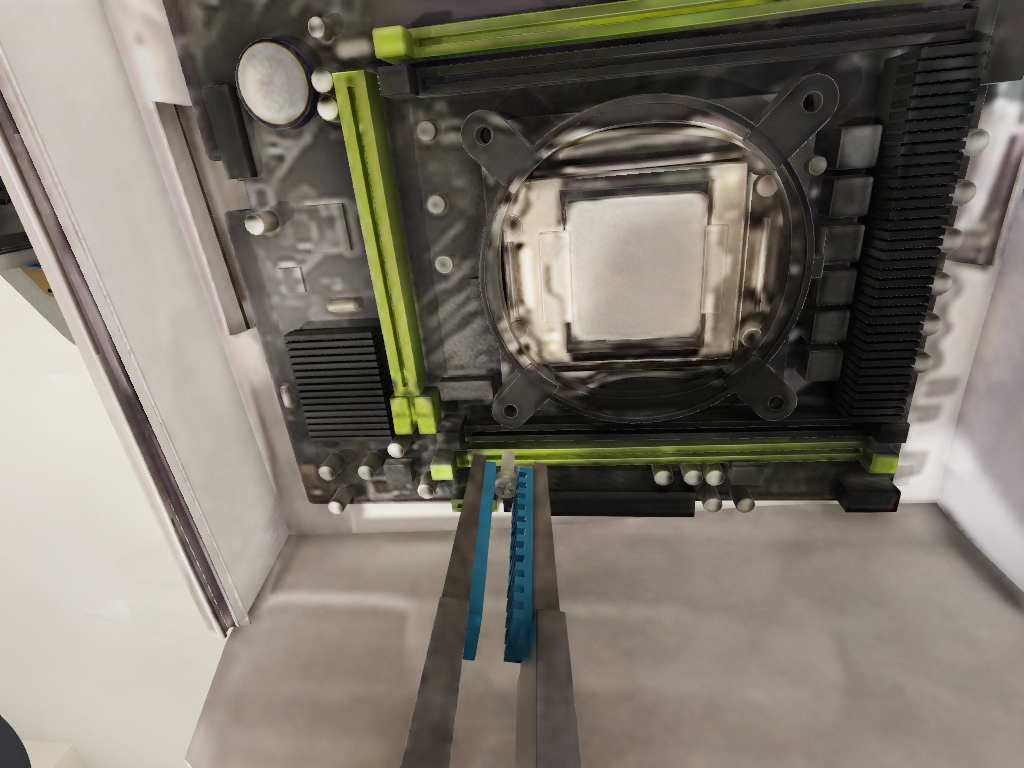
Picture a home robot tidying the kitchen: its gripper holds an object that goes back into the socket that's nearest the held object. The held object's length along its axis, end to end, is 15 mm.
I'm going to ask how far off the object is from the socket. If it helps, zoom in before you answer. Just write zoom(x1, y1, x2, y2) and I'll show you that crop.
zoom(420, 370, 560, 510)
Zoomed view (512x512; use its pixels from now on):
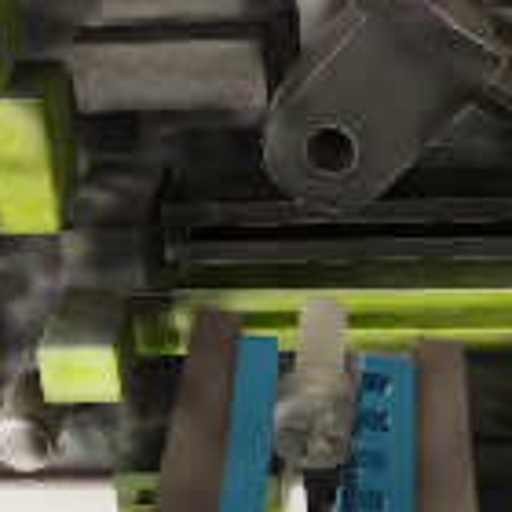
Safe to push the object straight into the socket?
Not yet. Swing the object's tail end 5 degrees to the left and 5 degrees toward the viewer, pivoting on its leading end. Shift the object 2 mm to the left and 9 mm toward the viewer. Then slide it straight in.
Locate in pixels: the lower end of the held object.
(323, 311)
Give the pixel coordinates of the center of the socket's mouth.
(330, 150)
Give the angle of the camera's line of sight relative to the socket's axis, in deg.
28
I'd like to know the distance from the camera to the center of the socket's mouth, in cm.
17.0 cm
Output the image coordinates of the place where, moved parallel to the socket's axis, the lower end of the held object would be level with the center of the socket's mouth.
(336, 249)
